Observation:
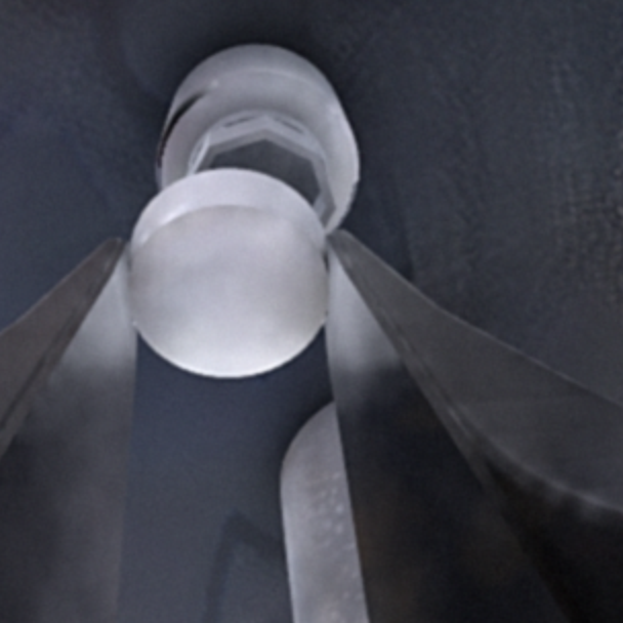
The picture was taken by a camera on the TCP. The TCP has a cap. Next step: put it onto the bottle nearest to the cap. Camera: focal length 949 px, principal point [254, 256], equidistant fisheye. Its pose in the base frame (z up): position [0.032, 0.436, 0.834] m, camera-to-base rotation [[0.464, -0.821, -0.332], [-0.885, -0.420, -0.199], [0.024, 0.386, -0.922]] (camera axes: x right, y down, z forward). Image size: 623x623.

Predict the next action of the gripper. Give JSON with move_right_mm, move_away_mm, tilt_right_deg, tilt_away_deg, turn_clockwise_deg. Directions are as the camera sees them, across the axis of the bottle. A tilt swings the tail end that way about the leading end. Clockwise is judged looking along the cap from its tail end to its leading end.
{"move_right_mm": 4.6, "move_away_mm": -4.7, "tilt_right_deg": 0, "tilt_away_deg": -8, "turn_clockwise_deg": 0}
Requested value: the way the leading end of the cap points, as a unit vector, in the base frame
[0.12, 0.07, -0.99]
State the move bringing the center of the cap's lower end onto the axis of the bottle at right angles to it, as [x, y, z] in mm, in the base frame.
[6.4, -1.7, 0.0]
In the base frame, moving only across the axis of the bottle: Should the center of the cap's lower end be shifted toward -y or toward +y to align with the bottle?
-y
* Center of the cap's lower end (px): [228, 253]
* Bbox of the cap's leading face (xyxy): [131, 164, 325, 333]
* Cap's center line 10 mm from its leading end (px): [229, 292]
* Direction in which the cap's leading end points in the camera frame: [-0.03, -0.51, 0.86]
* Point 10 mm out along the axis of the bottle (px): [262, 228]
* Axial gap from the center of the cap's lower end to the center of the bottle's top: 7 mm
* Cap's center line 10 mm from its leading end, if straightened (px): [228, 283]
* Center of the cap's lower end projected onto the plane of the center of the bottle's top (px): [228, 235]
